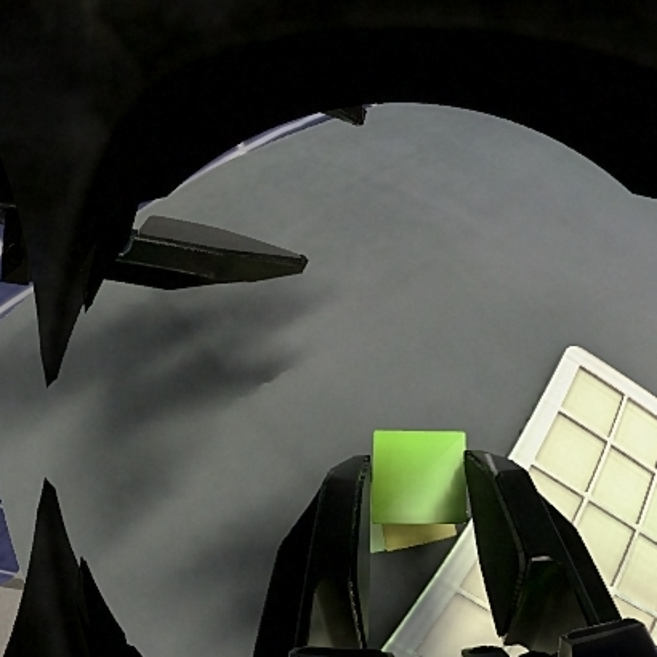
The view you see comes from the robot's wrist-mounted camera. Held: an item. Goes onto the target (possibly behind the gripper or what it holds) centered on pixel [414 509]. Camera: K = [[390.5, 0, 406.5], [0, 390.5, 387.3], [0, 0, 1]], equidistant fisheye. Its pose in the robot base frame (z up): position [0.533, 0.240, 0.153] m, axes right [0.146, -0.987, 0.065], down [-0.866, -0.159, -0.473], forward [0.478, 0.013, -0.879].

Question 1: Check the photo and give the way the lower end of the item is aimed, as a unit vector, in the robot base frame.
[0.15, 0.00, -0.99]
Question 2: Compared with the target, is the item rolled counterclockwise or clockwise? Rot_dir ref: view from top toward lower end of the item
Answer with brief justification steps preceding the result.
Across its lower end, its midline runs from (372, 477) to (464, 478)
Matched to the target, that would run from (373, 487) to (463, 468)
So it's rolled about 13° clockwise
=> clockwise
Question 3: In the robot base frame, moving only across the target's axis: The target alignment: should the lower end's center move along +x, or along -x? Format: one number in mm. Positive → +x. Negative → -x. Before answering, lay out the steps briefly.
Move right ≈ 1.7 mm, along [0.15, -0.99, 0.00]
Move toward the bottom of the picture ≈ 2.3 mm, along [-0.99, -0.15, 0.00]
x: 1.7 × 0.15 + 2.3 × -0.99 = -2.0 mm
=> -2.0
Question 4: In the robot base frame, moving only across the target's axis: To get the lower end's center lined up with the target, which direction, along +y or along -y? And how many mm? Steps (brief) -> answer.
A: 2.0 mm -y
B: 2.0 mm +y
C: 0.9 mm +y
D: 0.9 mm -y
Move right ≈ 1.7 mm, along [0.15, -0.99, 0.00]
Move toward the bottom of the picture ≈ 2.3 mm, along [-0.99, -0.15, 0.00]
y: 1.7 × -0.99 + 2.3 × -0.15 = -2.0 mm
=> A
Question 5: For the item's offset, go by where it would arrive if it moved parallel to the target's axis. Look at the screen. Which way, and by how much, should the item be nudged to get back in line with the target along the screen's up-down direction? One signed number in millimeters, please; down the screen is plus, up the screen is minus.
+2.3 mm
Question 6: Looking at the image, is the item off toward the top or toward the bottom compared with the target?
It's off toward the top of the image.
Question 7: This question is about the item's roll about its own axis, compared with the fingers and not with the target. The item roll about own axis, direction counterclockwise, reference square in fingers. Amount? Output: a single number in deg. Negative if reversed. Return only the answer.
-1
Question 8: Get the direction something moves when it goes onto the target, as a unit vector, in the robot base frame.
[0.00, 0.00, -1.00]
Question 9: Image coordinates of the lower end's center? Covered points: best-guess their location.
(419, 478)
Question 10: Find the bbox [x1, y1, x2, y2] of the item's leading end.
[371, 432, 465, 523]
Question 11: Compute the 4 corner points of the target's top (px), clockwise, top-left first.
(372, 482), (440, 468), (457, 535), (386, 551)
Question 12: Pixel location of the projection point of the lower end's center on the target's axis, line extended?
(425, 486)
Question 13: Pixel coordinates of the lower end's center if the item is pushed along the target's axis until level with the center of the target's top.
(410, 503)
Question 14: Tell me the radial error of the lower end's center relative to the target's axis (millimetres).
2.9
